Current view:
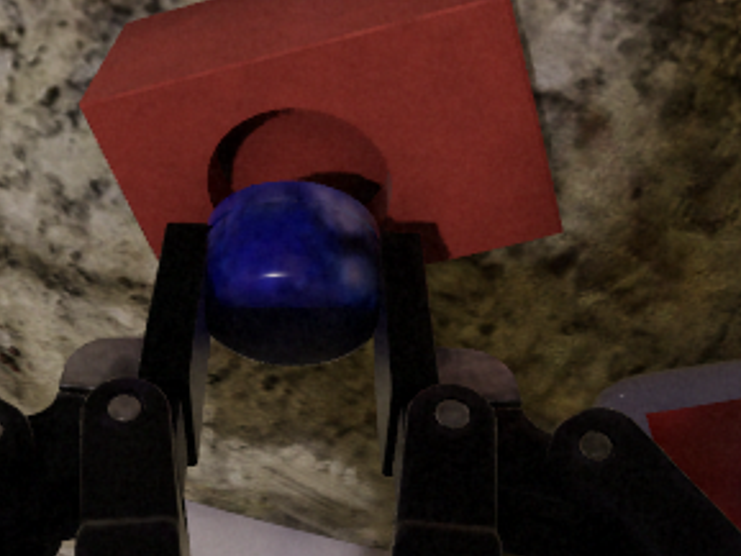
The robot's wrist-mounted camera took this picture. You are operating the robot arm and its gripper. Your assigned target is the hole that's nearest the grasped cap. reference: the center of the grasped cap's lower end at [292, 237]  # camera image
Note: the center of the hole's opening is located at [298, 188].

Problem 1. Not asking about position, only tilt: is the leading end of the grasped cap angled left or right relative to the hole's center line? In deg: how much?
4° left
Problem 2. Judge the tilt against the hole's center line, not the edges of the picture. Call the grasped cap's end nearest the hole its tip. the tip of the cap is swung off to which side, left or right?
left
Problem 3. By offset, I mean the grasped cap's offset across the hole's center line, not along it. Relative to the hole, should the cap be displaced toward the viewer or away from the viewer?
Toward the viewer
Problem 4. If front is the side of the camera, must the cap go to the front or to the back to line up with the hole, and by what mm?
To the front, 3.6 mm.
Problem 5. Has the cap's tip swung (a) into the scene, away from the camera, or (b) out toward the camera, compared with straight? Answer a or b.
b
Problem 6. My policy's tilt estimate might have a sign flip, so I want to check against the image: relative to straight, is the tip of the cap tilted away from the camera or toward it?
The tip is tilted toward the camera.
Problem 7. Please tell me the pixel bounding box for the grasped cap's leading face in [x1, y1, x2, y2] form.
[206, 180, 379, 287]
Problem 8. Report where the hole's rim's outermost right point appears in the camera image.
[390, 201]
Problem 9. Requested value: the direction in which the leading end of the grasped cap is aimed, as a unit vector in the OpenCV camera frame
[-0.06, -0.65, 0.76]
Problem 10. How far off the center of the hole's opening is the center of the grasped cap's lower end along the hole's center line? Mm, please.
10.1 mm
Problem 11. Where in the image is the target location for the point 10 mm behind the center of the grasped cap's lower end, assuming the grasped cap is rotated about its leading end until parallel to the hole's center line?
[288, 274]
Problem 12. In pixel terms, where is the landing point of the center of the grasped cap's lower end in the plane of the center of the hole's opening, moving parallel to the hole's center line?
[297, 204]
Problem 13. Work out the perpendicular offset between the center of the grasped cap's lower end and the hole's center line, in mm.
3.6
